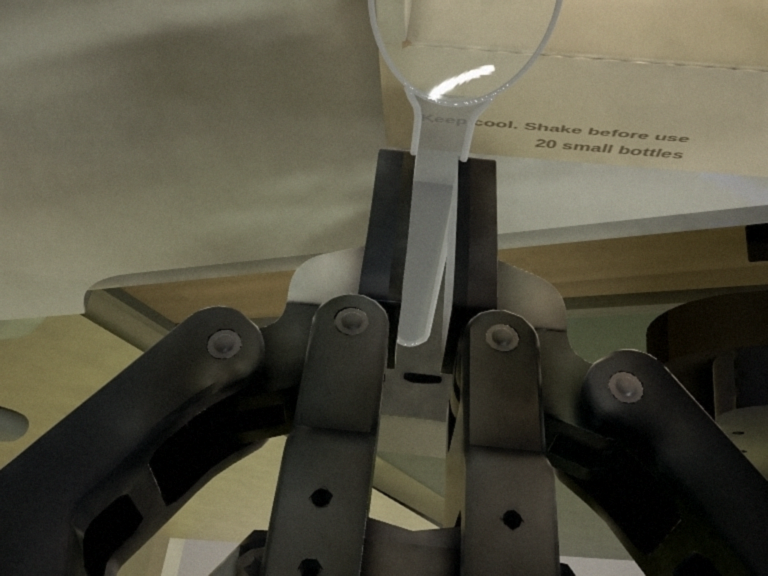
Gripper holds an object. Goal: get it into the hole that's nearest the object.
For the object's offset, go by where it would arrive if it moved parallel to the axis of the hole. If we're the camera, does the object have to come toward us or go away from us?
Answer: away from us
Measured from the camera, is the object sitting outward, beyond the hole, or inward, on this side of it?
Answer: Inward
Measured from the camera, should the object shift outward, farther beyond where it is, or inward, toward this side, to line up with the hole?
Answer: Outward
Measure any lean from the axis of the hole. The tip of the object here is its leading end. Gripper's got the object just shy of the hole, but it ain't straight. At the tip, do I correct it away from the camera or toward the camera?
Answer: Away
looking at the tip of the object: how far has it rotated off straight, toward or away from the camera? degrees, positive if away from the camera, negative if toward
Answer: -11°
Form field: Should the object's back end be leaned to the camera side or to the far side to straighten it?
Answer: The back end should be leaned 11° to the camera side.
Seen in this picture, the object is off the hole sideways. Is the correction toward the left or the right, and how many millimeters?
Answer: Toward the right, 6.0 mm
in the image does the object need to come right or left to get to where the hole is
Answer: right
